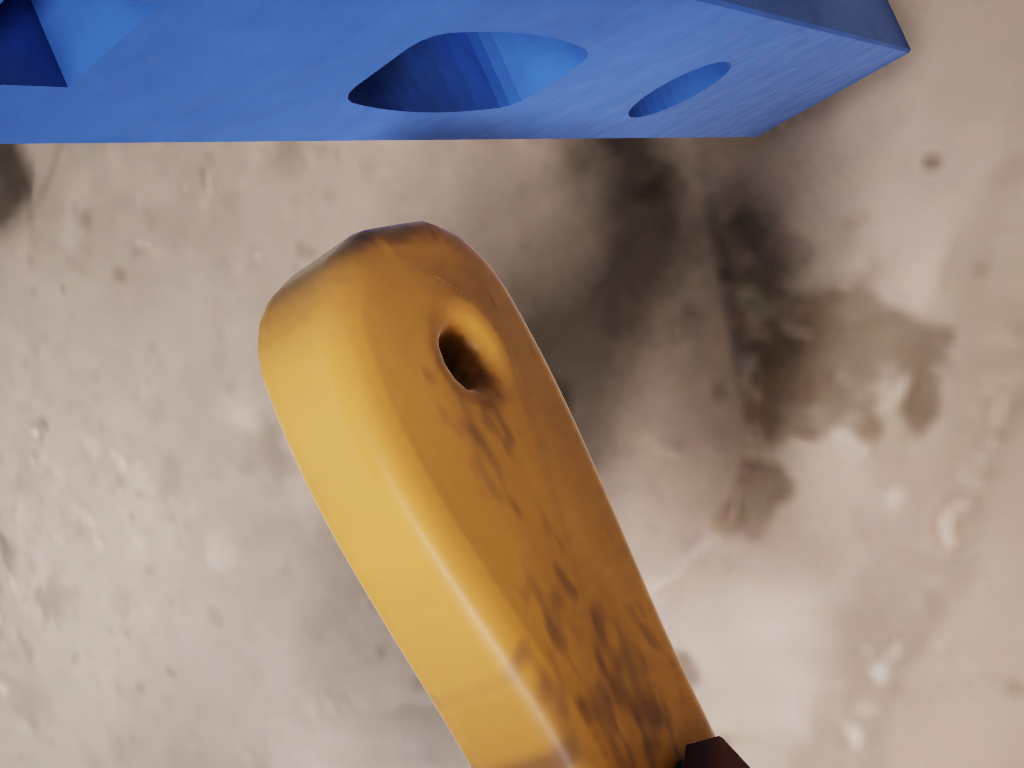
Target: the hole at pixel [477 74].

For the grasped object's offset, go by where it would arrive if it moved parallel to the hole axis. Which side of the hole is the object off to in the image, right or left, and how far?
Left, 21.5 mm
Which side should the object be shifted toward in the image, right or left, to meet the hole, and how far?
Right, 21.5 mm
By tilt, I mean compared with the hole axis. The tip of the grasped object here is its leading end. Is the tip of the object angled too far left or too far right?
Too far left
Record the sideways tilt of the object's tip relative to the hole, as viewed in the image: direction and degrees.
Left, 2.6°
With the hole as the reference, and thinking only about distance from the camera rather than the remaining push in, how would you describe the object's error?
Closer to the camera than the target
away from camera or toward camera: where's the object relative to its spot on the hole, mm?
toward camera, 5.9 mm
